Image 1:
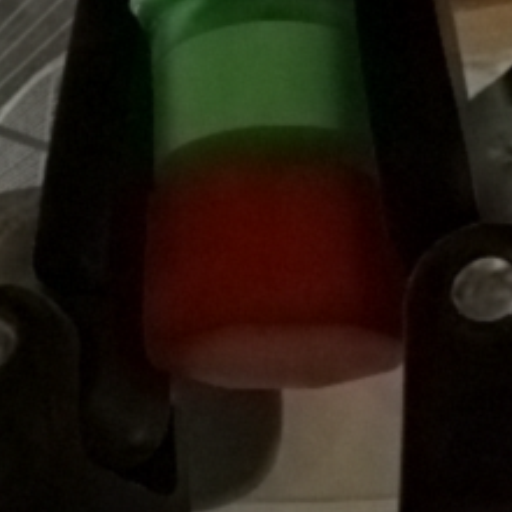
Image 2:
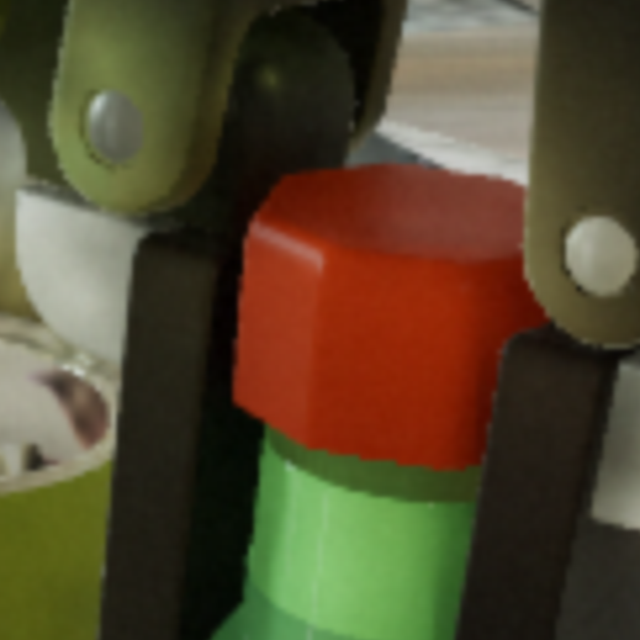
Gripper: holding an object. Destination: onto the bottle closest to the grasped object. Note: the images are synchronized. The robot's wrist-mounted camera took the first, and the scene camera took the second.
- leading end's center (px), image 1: (279, 221)
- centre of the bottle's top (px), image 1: (275, 182)
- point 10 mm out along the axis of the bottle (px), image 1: (279, 283)
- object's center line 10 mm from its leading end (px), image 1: (282, 323)
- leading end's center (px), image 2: (407, 402)
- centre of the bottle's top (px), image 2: (419, 439)
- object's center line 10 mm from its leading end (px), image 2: (421, 261)
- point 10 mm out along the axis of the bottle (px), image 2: (433, 302)
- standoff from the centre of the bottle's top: 3.2 mm
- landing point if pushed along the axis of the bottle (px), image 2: (402, 445)
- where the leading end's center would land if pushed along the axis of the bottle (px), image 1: (277, 190)
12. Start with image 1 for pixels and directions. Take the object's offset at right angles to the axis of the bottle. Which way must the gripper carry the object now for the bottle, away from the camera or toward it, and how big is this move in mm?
Toward the camera, 1.8 mm.
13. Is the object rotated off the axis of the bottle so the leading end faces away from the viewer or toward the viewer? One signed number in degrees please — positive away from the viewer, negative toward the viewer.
0.7
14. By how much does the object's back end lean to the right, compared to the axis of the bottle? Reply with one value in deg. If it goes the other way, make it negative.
-0.8
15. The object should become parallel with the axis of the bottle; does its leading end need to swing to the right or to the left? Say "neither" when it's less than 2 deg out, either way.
neither
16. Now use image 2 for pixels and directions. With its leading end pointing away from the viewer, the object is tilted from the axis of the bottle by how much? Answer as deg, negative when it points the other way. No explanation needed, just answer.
-1.1
